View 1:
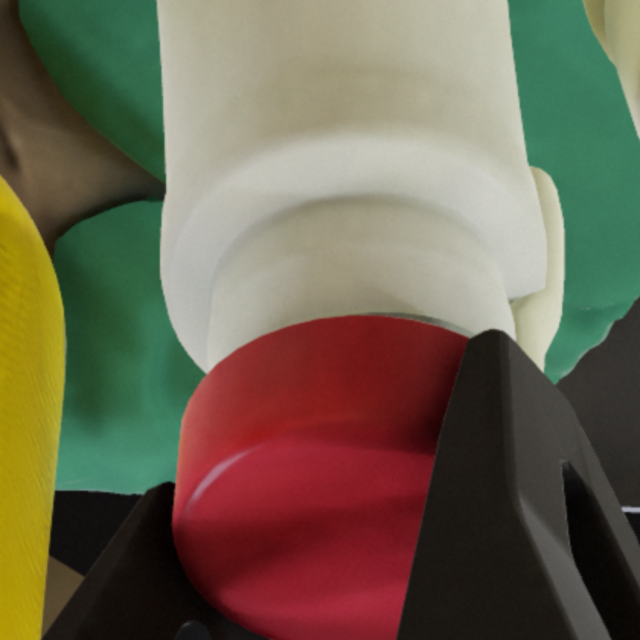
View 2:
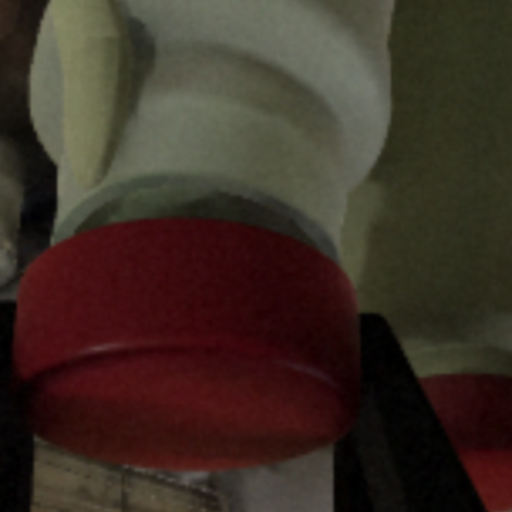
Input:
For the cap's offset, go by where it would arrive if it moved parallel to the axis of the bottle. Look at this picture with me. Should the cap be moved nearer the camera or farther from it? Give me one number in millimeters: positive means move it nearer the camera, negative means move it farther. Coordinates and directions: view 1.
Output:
-1.4 mm
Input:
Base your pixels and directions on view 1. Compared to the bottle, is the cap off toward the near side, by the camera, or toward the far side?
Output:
Toward the near side, 1.4 mm.
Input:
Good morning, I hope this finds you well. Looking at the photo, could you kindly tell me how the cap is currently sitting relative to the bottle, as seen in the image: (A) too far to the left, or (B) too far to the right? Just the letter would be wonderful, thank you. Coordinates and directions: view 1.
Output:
A
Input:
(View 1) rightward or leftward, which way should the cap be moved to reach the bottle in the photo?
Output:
rightward
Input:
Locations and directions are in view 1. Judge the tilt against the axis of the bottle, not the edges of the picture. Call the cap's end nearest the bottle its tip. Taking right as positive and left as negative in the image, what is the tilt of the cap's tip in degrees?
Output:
4°
